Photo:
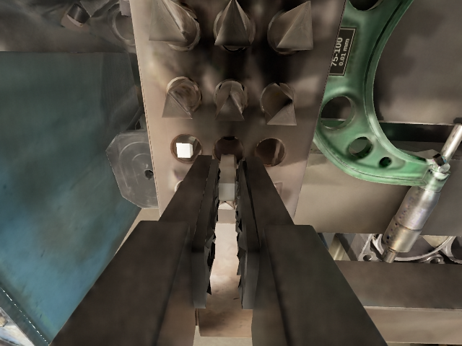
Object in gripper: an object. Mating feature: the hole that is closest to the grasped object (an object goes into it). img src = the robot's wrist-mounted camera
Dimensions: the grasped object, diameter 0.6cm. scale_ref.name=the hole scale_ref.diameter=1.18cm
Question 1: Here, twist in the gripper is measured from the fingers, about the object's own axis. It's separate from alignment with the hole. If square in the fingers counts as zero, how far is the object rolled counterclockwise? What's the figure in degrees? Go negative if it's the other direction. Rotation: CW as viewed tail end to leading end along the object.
+1.3
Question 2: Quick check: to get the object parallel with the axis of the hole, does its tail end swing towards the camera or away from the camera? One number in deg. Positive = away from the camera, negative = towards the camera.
+4.9
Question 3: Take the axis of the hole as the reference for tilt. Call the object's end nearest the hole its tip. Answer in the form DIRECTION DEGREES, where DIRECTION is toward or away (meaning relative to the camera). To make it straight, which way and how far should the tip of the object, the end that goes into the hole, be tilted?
toward 4.9
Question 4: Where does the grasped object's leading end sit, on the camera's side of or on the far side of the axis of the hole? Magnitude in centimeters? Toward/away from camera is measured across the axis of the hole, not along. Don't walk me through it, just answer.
Far side, 0.39 cm
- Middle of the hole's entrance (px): [228, 151]
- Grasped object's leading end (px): [228, 160]
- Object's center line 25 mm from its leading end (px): [227, 189]
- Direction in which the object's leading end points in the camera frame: [0.00, -0.40, 0.91]
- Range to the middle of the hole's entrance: 8.8 cm
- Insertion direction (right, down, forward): [0.01, -0.48, 0.88]
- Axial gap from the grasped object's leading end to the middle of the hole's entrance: 0.09 cm
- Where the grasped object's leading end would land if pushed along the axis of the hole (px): [228, 159]
